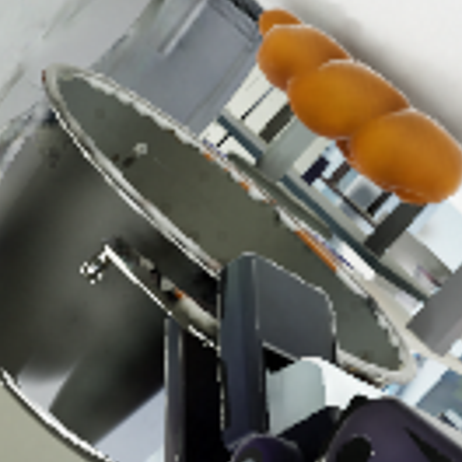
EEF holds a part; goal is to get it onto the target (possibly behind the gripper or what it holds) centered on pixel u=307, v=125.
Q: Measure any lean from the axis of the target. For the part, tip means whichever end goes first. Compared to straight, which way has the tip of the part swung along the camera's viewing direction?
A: Toward the camera

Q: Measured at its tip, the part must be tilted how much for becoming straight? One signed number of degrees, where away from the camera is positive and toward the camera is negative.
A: +3°

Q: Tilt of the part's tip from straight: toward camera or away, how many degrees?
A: Toward, 3°

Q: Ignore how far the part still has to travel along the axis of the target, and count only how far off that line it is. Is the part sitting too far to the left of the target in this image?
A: No
